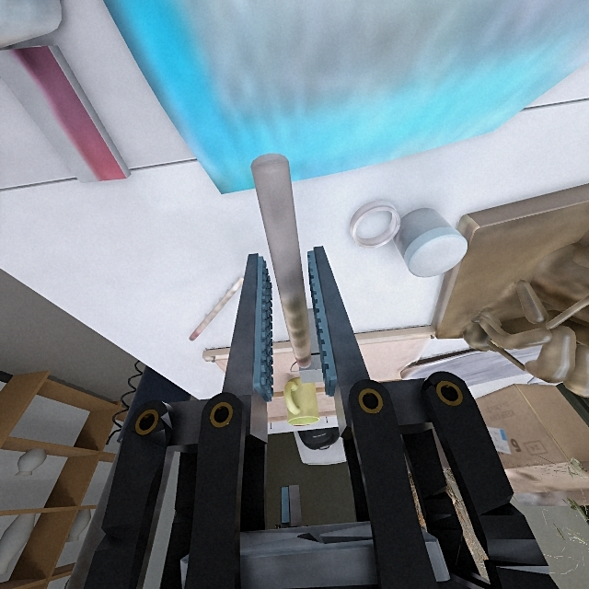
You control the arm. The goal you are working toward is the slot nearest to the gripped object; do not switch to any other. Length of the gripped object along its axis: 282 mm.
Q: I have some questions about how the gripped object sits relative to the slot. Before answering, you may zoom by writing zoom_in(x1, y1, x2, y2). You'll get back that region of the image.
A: zoom_in(220, 310, 350, 440)
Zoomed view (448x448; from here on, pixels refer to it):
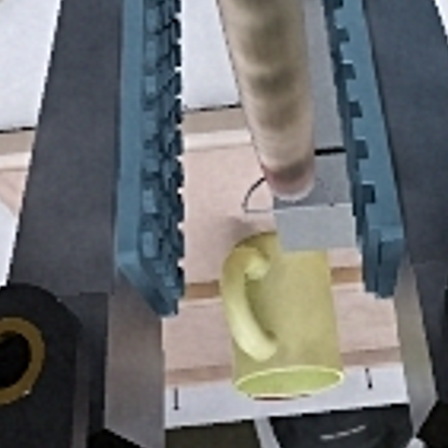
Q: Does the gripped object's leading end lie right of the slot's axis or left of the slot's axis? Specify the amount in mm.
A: 21 mm left
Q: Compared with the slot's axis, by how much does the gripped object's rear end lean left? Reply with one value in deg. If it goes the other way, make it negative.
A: -1
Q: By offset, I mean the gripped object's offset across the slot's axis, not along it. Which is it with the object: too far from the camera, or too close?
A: Too close to the camera, 23 mm.
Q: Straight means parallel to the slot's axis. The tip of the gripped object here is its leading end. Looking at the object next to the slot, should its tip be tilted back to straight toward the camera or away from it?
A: Its tip should be tilted back toward the camera.
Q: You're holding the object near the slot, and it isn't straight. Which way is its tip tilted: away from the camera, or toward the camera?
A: away
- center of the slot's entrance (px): [337, 150]
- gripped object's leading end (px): [290, 209]
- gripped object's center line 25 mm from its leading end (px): [287, 194]
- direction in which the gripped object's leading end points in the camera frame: [0.08, 0.50, 0.86]
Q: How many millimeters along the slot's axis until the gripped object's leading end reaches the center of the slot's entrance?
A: Unclear from this far: roughly 0 to 28 mm. A closer look would settle it.
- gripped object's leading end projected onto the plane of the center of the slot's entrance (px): [290, 210]
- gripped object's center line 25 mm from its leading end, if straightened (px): [286, 181]
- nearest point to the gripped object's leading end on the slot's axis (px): [337, 148]
